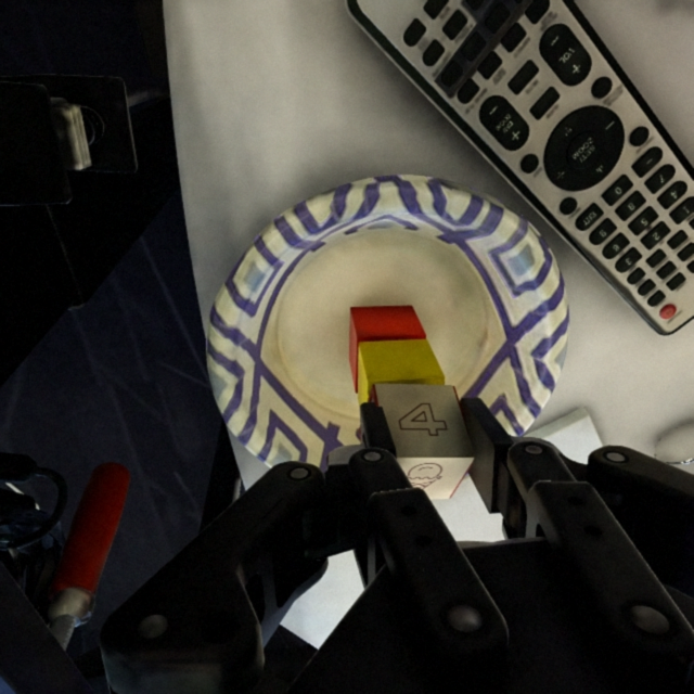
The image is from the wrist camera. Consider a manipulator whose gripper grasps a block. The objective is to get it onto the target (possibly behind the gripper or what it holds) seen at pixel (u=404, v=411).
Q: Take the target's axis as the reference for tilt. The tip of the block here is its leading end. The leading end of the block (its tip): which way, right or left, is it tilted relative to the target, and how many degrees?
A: Right, 4°

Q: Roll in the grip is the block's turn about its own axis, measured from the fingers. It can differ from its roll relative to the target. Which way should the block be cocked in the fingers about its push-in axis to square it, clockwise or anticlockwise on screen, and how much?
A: anticlockwise, 8°

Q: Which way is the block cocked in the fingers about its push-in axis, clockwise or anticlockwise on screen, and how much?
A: clockwise, 8°

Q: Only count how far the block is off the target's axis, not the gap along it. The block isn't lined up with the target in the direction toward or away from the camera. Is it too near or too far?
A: Too near

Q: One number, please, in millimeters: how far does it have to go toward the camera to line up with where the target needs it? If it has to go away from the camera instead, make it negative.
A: -6.2 mm

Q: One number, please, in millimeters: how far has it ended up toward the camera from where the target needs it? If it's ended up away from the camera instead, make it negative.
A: +6.2 mm

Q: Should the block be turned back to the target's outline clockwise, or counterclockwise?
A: counterclockwise

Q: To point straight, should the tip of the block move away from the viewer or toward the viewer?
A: away

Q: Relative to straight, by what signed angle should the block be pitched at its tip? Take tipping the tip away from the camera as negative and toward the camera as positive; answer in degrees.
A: -15°
